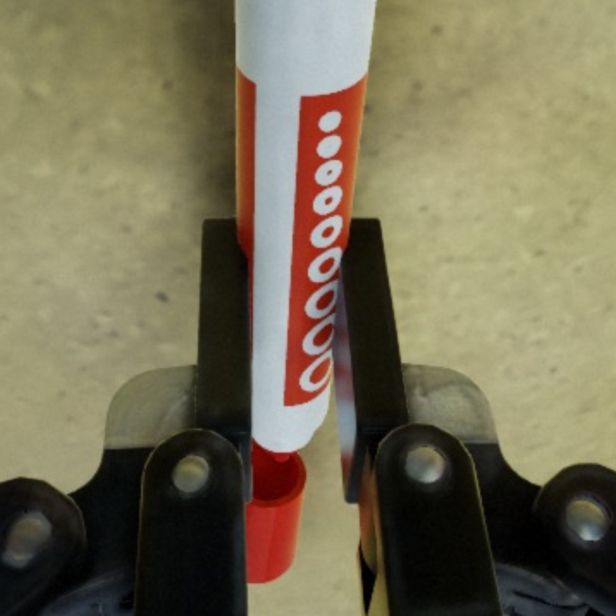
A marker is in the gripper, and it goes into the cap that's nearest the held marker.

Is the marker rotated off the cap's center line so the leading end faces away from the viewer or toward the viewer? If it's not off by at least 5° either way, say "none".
Away
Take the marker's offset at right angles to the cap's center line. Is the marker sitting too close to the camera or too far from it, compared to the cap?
Too close
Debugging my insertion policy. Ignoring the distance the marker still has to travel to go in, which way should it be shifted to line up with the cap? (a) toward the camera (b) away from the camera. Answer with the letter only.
b
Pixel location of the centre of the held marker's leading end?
(280, 454)
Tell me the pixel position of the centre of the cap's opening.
(265, 471)
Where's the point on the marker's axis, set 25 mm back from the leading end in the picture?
(285, 371)
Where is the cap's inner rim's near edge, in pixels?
(260, 500)
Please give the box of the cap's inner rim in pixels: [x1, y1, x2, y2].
[233, 443, 299, 500]
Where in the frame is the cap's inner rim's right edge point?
(298, 477)
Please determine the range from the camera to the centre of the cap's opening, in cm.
19.1 cm
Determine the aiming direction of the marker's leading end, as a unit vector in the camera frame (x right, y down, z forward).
[-0.05, 0.82, 0.57]
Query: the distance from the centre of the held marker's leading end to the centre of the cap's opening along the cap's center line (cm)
0.86
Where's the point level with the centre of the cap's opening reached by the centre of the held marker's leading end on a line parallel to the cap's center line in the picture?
(275, 483)
